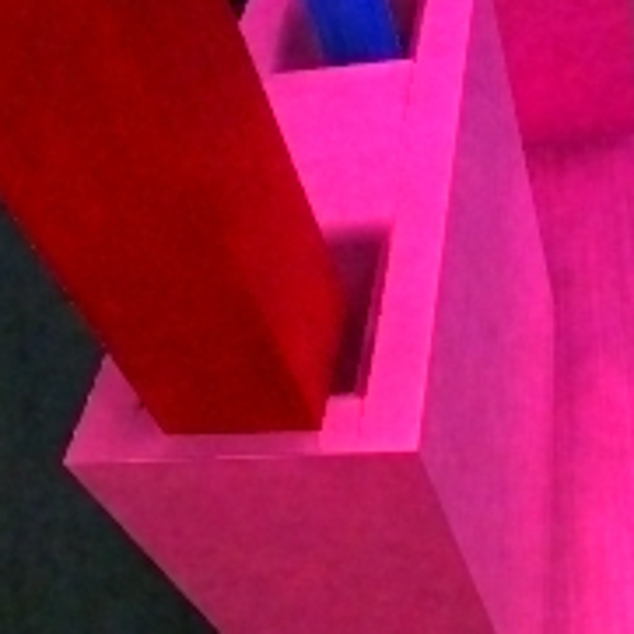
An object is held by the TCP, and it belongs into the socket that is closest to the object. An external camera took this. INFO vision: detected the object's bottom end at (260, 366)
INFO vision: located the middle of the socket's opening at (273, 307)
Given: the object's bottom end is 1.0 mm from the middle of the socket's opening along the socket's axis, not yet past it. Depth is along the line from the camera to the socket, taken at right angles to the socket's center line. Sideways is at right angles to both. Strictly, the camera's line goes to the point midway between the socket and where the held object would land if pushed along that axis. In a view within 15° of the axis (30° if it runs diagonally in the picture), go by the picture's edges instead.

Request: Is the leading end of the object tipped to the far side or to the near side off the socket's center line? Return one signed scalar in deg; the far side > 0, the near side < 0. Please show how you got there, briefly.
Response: Leading end at (260, 366)
30 mm back along its center line: (132, 123)
If it were straight, that would be at (124, 129)
The difference has a component of 2.4 px to the far side
At about 7.54 px/mm, that's 2.4 / 7.54 = 0.3 mm
Its top leans asin(0.3 / 30) = 1° that way, so its leading end points to the near side
So: -1
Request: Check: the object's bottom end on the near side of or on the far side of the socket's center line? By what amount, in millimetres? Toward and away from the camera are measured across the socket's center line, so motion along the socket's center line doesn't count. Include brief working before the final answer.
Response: Leading end at (260, 366), socket at (273, 307)
Gap along the axis ≈ 1.0 mm
Pushed straight in, it lands at (264, 373)
Its miss has a component of 53.3 px to the near side
Scale that way ≈ 7.42 px/mm
Offset = 53.3 / 7.42 = 7.2 mm
So: near side, 7.2 mm
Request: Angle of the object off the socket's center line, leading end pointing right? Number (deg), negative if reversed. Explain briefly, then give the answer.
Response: Leading end at (260, 366)
30 mm back along its center line: (132, 123)
If it were straight, that would be at (124, 129)
The difference has a component of 9.9 px right
At about 14.07 px/mm, that's 9.9 / 14.07 = 0.7 mm
Its top leans asin(0.7 / 30) = 1° that way, so its leading end points left
So: -1
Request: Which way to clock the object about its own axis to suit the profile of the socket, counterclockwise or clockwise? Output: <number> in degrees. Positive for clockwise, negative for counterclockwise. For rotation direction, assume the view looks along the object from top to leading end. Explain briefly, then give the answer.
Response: Across its leading end, its midline runs from (186, 370) to (336, 363)
Matched to the socket, that would run from (186, 370) to (336, 363)
So it's rolled about 0°
So: 0
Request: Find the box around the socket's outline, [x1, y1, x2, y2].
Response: [140, 220, 391, 404]
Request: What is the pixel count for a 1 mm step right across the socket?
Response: 10.1
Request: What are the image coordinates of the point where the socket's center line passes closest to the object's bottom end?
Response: (269, 301)
